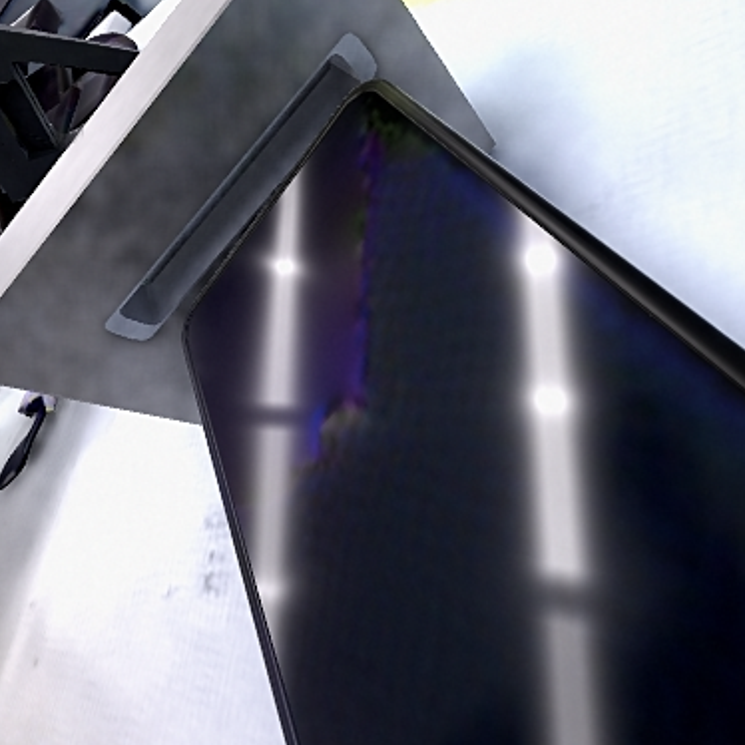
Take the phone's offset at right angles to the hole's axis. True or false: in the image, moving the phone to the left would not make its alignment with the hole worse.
True

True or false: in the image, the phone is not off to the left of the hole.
True

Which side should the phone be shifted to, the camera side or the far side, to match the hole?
The camera side, 5.0 mm.

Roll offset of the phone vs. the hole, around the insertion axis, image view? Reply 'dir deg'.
ccw 6

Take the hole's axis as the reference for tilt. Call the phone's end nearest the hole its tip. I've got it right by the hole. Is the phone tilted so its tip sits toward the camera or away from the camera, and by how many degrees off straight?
Tip toward the camera, 4°
